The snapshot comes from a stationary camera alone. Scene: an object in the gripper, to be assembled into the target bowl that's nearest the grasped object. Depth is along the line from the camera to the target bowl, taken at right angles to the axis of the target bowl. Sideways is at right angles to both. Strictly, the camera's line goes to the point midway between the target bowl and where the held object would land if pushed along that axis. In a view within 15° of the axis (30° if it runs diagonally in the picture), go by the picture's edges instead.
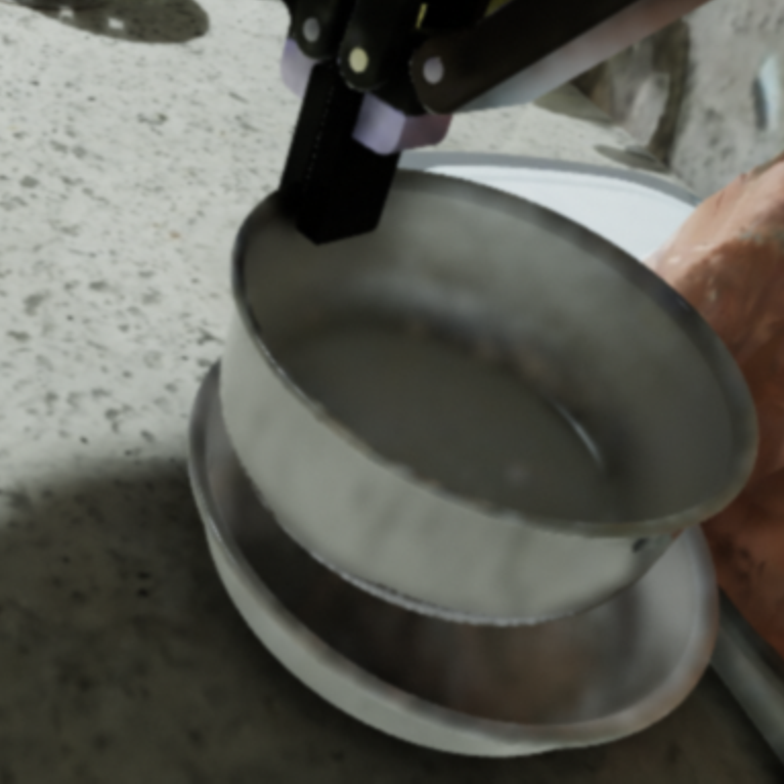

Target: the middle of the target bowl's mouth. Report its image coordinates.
(461, 477)

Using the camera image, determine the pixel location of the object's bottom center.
(428, 454)

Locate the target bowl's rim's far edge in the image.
(524, 355)

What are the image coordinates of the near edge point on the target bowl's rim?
(362, 668)

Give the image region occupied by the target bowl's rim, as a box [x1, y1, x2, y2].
[204, 311, 708, 723]

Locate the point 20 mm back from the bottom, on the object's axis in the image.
(459, 392)

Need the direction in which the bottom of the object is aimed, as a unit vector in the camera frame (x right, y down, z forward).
[-0.27, 0.75, 0.61]

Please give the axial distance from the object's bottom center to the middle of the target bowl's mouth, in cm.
0.8

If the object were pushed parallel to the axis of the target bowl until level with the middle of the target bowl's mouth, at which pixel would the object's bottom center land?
(415, 478)

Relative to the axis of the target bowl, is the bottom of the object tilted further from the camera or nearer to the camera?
Further

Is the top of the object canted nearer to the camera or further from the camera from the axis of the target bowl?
Nearer

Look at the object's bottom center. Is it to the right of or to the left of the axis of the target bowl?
Left

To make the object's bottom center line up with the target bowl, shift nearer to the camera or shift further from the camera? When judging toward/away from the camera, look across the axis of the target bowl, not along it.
Further

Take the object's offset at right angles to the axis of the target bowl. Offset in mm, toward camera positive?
9 mm
